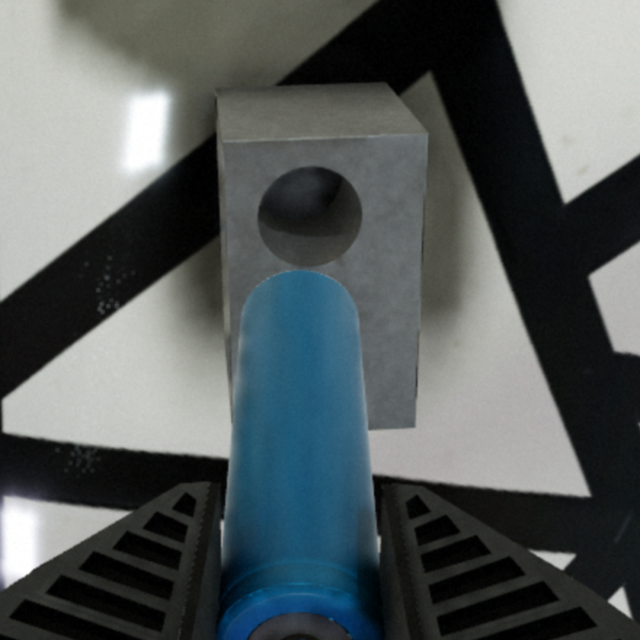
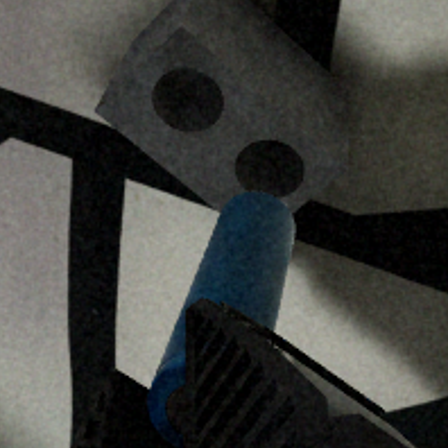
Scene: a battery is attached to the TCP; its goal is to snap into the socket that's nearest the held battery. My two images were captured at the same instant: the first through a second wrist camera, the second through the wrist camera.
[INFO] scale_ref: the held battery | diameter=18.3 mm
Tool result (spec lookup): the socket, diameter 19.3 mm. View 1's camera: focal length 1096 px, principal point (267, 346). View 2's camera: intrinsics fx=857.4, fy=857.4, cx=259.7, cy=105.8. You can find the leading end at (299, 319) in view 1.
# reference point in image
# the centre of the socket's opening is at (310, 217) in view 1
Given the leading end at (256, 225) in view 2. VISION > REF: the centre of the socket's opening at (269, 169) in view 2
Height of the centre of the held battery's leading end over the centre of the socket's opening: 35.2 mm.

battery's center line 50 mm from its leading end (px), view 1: (300, 541)
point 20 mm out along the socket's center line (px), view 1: (322, 254)
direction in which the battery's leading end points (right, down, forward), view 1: [0.02, -0.55, 0.84]
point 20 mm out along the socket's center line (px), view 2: (262, 212)
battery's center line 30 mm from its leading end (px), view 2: (236, 293)
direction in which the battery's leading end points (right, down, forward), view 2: [0.13, -0.33, 0.94]
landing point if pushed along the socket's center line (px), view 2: (270, 147)
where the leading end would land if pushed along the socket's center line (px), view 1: (281, 244)

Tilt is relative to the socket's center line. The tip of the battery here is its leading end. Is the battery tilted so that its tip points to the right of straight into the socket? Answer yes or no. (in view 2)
yes

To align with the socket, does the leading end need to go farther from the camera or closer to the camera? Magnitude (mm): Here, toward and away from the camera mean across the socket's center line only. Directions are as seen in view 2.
farther, 7.2 mm

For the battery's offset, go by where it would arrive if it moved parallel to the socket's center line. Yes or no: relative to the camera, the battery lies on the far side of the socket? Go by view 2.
No

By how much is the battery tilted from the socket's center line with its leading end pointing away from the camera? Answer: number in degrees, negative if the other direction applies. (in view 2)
9

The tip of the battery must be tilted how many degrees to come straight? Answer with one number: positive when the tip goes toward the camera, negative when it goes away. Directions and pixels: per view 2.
+9°
